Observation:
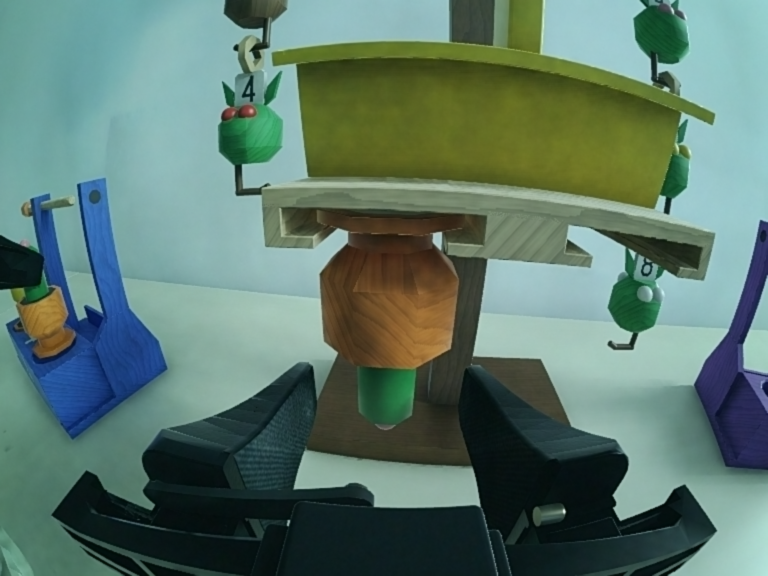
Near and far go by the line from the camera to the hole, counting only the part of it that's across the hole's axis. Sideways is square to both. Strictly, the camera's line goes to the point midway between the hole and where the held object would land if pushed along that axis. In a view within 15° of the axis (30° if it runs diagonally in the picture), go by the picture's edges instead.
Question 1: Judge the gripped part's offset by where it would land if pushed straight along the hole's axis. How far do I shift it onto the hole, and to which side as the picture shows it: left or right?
2.2 mm to the left

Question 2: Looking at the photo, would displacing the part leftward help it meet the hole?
Yes
